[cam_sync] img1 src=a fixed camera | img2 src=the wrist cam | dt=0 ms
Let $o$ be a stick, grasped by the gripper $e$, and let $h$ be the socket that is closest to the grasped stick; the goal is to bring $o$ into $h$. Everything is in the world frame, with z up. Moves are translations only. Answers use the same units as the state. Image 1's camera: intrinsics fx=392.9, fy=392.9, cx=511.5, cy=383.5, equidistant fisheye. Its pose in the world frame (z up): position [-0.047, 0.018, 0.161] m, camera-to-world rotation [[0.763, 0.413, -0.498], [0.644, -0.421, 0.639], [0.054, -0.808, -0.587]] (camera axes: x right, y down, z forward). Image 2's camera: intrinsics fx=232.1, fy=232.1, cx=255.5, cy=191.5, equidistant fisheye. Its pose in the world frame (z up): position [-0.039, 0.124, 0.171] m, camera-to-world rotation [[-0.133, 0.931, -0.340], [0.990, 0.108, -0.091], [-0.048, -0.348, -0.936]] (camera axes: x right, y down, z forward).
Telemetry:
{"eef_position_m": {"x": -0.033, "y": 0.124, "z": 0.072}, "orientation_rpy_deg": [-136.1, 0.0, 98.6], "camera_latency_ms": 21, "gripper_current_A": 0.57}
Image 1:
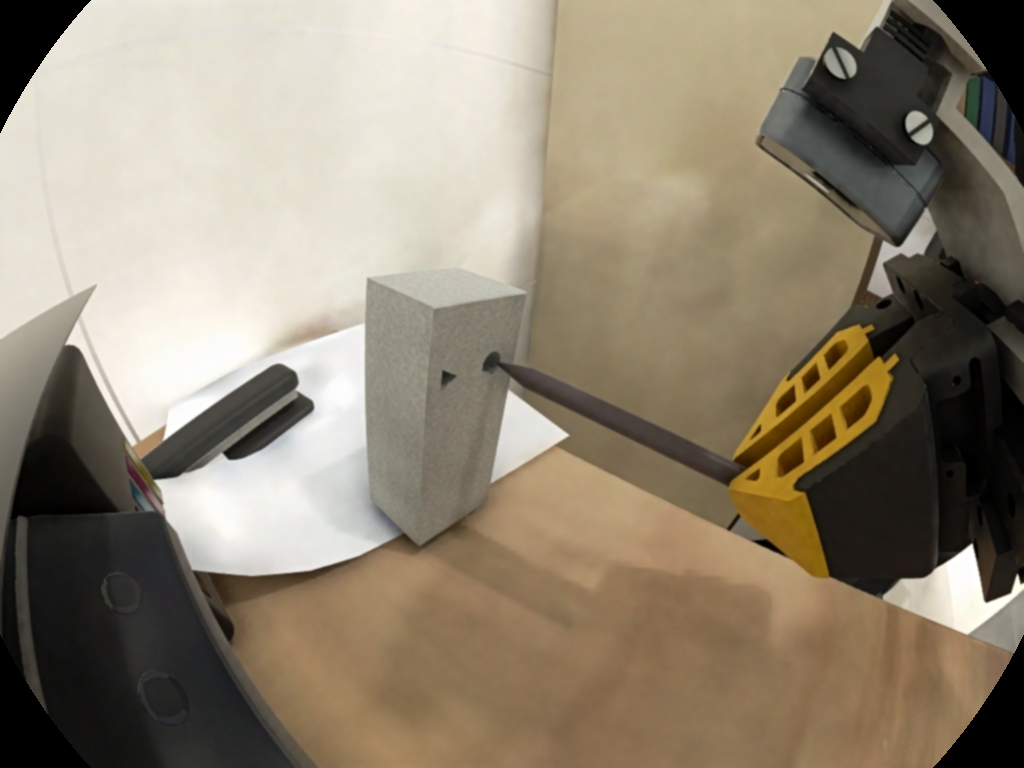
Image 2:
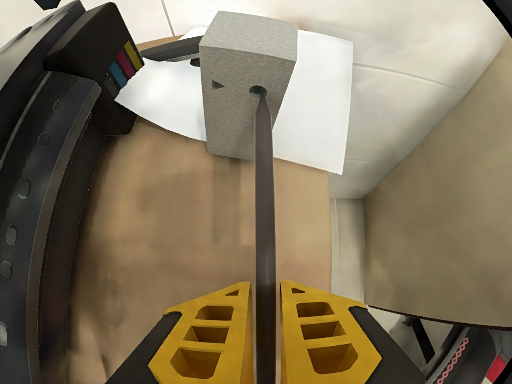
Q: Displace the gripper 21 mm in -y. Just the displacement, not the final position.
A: {"x": 0.000, "y": -0.021, "z": 0.000}
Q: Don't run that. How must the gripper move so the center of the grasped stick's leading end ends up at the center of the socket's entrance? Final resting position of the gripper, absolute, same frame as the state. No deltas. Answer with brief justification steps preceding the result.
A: Now at {"x": -0.033, "y": 0.124, "z": 0.072}
Move by {"x": 0.000, "y": -0.002, "z": 0.001}
x: -0.033 + 0.000 = -0.033
y: 0.124 - 0.002 = 0.122
z: 0.072 + 0.001 = 0.073
Answer: {"x": -0.033, "y": 0.122, "z": 0.073}
